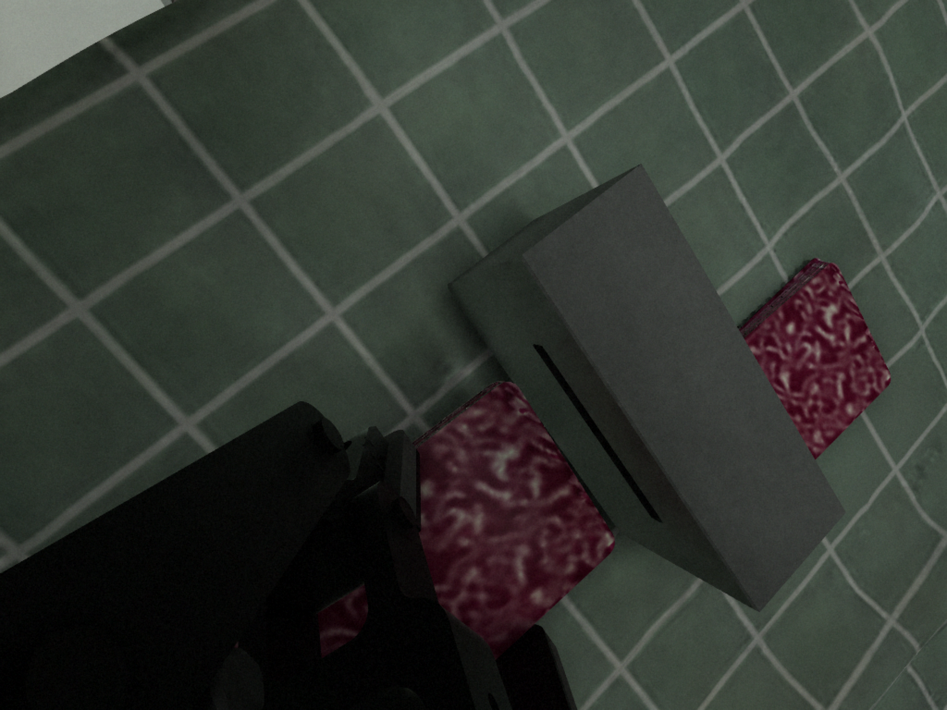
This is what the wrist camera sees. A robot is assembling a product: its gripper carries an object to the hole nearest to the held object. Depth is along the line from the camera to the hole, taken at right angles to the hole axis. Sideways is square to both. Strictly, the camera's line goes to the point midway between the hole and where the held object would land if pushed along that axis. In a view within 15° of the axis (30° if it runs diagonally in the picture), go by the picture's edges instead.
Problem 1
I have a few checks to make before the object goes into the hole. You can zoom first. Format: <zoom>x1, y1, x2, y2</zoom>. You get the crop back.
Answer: <zoom>420, 240, 780, 600</zoom>
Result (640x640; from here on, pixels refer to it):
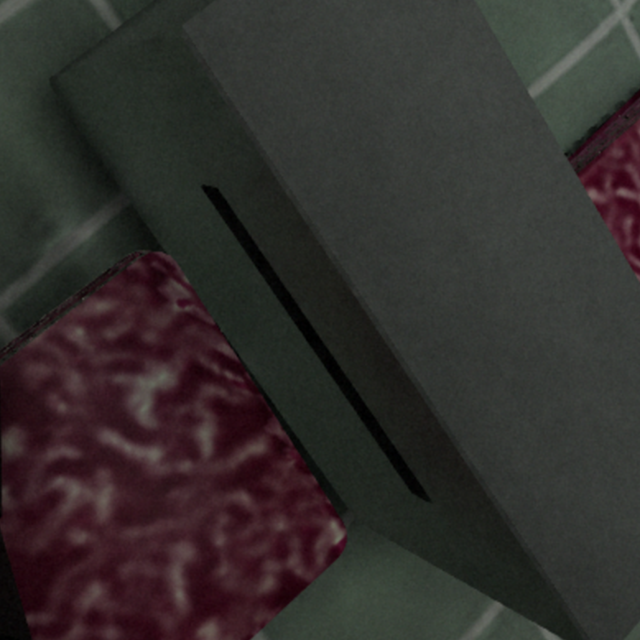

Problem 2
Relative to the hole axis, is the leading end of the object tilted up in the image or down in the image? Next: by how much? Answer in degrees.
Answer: down, 3 degrees

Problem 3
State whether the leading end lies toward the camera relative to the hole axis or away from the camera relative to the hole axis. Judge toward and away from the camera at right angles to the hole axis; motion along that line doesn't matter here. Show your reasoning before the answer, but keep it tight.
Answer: Leading end at (260, 395), hole at (320, 349)
Gap along the axis ≈ 10.1 mm
Pushed straight in, it lands at (307, 352)
Its miss has a component of 10.9 px away from the camera
Scale that way ≈ 2.09 px/mm
Offset = 10.9 / 2.09 = 5.2 mm
Final answer: away

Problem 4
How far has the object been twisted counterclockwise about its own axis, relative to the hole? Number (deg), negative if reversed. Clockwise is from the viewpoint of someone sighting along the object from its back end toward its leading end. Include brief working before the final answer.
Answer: Across its leading end, its midline runs from (167, 247) to (344, 531)
Matched to the hole, that would run from (164, 246) to (349, 534)
So it's rolled about 3° clockwise
Final answer: -3
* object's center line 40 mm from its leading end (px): (46, 573)
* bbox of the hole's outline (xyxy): [199, 184, 434, 504]
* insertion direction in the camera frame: [0.76, -0.61, 0.24]
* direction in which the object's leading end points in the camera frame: [0.79, -0.57, 0.24]
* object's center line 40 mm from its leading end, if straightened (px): (54, 584)
